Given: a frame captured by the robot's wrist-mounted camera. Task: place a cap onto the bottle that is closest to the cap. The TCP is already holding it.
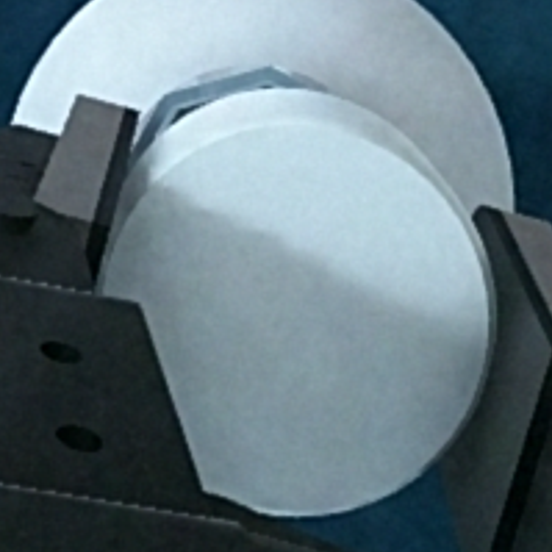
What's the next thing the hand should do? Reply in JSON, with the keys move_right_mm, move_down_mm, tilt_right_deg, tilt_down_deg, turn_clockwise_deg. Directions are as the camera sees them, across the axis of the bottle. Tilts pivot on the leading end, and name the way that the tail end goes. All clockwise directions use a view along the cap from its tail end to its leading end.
{"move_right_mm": -2.7, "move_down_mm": -5.3, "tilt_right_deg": -1, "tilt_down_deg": -9, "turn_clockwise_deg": 0}
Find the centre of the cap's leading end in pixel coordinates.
[283, 269]
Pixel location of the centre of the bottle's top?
[254, 212]
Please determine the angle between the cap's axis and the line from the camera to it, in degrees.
13°
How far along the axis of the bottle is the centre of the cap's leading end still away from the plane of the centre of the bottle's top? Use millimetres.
Can't tell exactly when looking along the axis: about 3 to 21 mm. A side view would settle it.
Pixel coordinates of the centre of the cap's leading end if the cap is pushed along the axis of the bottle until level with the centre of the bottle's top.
[282, 265]
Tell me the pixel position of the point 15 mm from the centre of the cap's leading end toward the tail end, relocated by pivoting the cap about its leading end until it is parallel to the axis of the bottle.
[287, 281]
